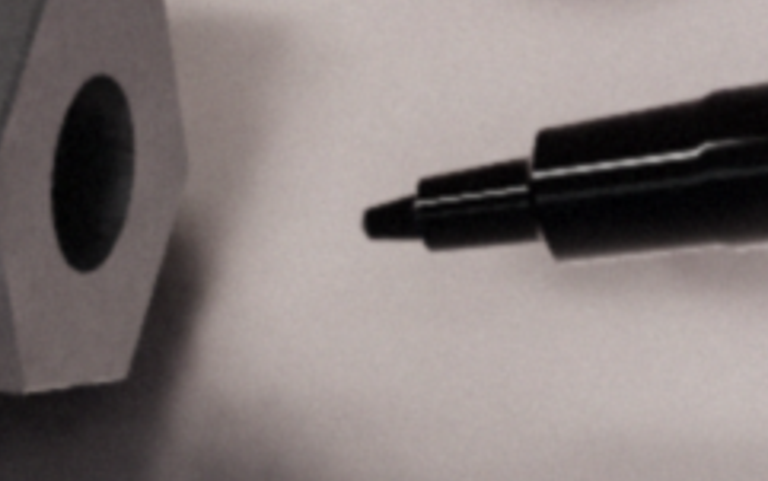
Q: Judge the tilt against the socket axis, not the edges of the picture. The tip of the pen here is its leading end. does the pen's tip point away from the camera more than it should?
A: no
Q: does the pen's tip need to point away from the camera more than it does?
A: yes
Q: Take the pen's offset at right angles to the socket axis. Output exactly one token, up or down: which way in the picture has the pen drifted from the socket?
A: down
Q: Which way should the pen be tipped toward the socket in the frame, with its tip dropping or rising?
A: rising
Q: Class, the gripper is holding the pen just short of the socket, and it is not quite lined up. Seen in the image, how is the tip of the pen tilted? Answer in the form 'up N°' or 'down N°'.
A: down 14°
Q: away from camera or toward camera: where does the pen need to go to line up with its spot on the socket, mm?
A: toward camera, 3.1 mm
